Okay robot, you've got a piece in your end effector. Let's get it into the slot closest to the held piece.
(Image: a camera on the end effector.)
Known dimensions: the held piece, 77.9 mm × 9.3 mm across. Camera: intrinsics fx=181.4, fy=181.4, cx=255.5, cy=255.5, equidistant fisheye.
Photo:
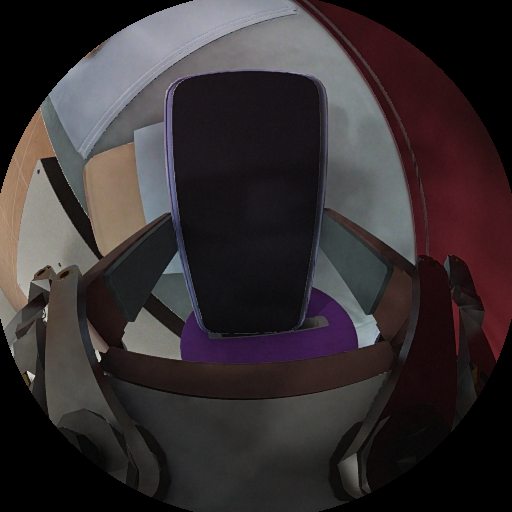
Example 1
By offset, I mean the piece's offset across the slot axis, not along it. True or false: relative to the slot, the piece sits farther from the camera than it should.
False
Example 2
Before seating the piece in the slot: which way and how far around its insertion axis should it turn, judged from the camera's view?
counterclockwise 3°
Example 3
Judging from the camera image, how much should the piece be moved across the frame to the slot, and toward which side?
14.3 mm toward the right
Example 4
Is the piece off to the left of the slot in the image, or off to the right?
It's off to the left.
